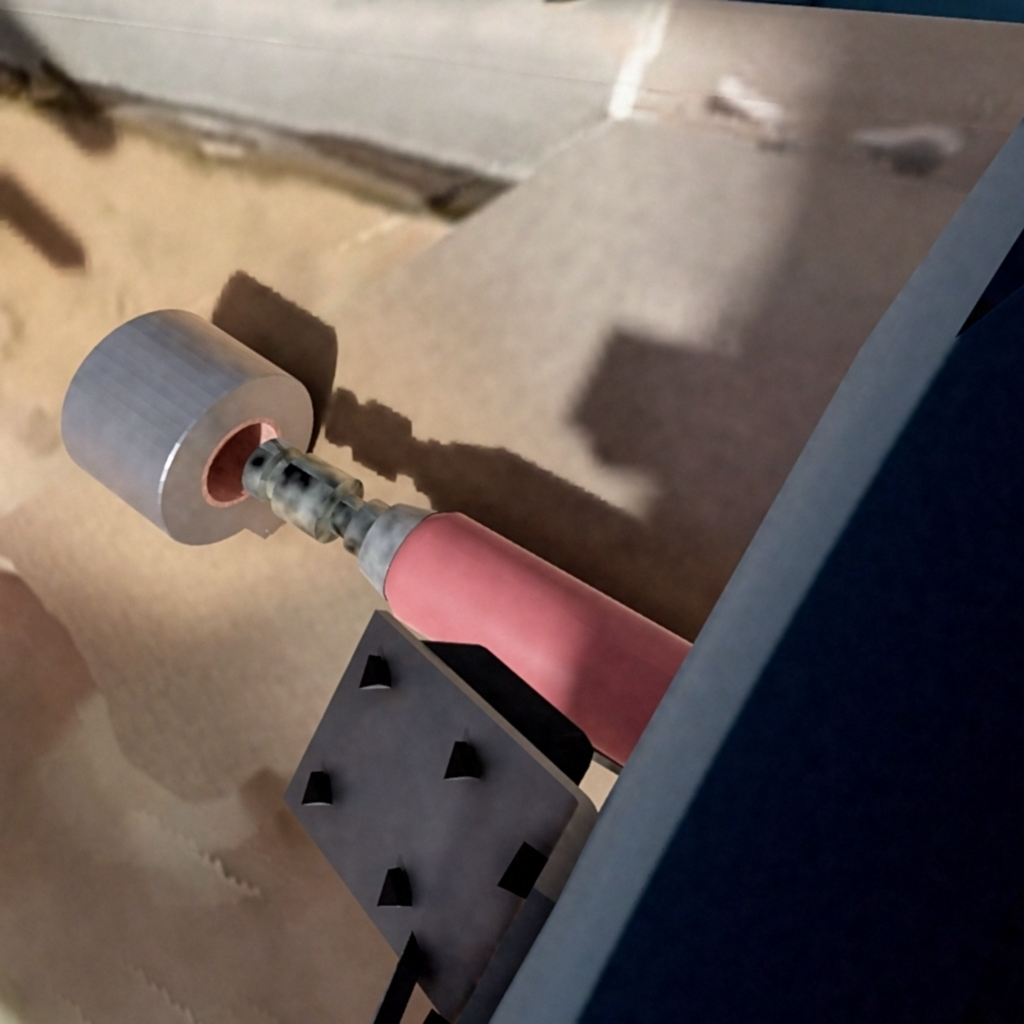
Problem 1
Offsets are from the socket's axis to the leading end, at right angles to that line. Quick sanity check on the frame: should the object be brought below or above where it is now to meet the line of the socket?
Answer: Below
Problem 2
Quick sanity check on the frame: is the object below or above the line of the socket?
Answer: Above
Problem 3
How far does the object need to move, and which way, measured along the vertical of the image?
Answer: 2.5 mm toward the bottom
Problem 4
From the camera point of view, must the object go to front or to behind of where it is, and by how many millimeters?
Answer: To behind, 4.3 mm
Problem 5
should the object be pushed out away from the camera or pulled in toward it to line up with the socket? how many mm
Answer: pushed out away from the camera, 4.3 mm
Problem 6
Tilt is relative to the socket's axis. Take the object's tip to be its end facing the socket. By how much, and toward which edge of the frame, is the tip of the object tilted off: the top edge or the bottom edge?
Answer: 3° toward the bottom edge
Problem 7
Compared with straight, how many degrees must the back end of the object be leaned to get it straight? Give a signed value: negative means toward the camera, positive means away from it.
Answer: +2°
